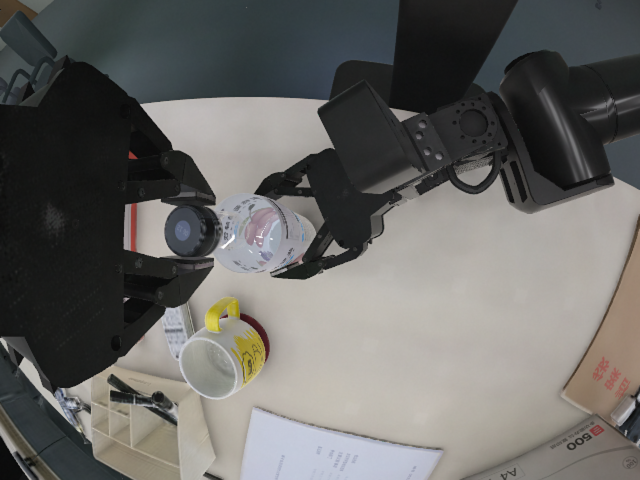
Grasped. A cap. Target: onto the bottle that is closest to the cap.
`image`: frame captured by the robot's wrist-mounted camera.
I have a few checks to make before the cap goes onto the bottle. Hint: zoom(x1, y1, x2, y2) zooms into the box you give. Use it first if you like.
zoom(160, 180, 260, 280)
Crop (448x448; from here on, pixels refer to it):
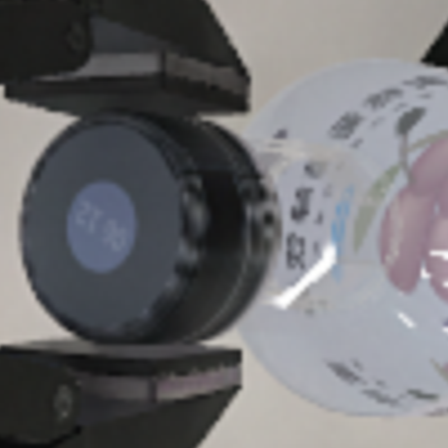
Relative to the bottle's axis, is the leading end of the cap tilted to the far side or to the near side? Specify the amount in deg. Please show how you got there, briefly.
If it were straight, the cap would be seen about 33° from end-on
It's seen about 33° from end-on
Its back end leans 33 - 33 = 0°
So: 0°
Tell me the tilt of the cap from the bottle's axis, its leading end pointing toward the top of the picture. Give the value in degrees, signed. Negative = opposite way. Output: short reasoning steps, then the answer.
Leading end at x=186, y=231
20 mm back along its center line: x=102, y=225
If it were straight, that would be at x=103, y=222
The difference has a component of 3.7 px toward the bottom of the picture
At about 7.95 px/mm, that's 3.7 / 7.95 = 0.5 mm
Its back end leans asin(0.5 / 20) = 1° that way, so its leading end points toward the top of the picture
So: 1
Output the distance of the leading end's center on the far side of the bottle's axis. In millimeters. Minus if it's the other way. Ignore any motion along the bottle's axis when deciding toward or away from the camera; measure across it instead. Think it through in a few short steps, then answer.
Leading end at x=186, y=231, bottle at x=263, y=220
Gap along the axis ≈ 14.1 mm
Pushed straight on, it lands at x=236, y=236
Its miss has a component of 24.7 px to the far side
Scale that way ≈ 5.66 px/mm
Offset = 24.7 / 5.66 = 4.4 mm
So: 4.4
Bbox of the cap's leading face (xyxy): [98, 118, 283, 345]
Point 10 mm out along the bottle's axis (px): x=229, y=215
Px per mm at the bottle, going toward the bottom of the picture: 6.7
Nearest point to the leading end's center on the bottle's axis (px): x=214, y=213
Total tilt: 1°
